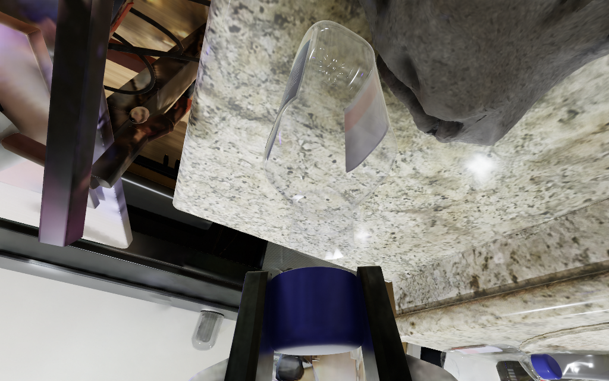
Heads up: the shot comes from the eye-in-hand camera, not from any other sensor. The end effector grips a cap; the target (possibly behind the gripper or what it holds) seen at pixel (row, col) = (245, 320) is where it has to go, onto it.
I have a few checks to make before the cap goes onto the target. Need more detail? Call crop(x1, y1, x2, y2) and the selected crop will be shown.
crop(260, 200, 440, 380)
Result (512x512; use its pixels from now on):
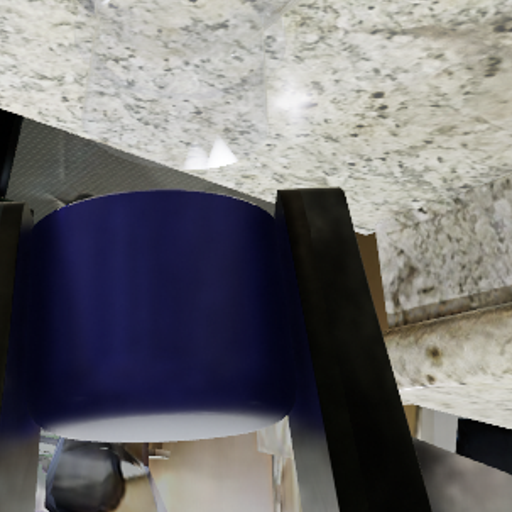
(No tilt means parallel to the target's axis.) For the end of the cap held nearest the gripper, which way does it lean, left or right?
right
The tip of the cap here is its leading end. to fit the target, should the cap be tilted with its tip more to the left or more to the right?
right
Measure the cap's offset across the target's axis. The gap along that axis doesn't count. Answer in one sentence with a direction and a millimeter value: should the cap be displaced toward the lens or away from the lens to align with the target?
It should be displaced 3 mm toward the lens.
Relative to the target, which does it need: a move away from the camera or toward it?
toward
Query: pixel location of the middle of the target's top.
(173, 128)
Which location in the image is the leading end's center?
(152, 237)
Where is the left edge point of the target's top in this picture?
(80, 120)
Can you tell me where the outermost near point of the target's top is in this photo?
(177, 78)
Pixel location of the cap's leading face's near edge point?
(155, 186)
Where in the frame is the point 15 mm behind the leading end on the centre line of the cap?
(160, 374)
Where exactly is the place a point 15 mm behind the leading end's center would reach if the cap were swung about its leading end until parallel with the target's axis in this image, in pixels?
(141, 373)
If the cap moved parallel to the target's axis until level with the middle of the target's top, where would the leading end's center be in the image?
(160, 136)
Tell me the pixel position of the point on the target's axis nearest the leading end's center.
(166, 231)
